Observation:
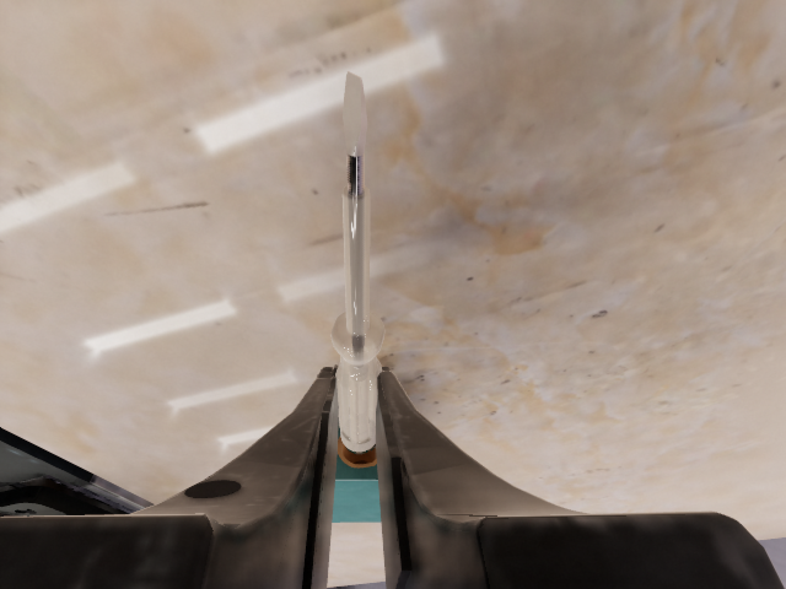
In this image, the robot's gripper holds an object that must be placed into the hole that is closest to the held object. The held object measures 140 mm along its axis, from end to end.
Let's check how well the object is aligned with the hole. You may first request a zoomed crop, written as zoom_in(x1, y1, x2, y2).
zoom_in(240, 340, 420, 520)
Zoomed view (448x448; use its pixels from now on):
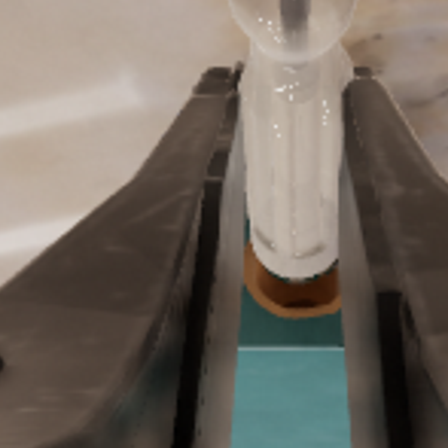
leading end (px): (298, 247)
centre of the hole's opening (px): (301, 263)
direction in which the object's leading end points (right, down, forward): [-0.05, 0.64, 0.77]
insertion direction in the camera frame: [-0.04, 0.70, 0.71]
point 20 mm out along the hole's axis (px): (299, 202)
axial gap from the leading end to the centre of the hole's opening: 9.7 mm
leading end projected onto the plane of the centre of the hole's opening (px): (299, 276)
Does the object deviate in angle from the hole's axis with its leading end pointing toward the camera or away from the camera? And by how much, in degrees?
away, 5.0 deg
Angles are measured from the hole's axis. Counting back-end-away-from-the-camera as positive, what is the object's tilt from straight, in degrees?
-5.0 degrees
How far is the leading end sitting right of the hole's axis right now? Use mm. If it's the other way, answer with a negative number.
-0.4
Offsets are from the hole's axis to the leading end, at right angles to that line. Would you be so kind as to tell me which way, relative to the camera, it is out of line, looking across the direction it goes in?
Toward the camera
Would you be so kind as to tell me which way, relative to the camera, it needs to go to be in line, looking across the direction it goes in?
Away from the camera
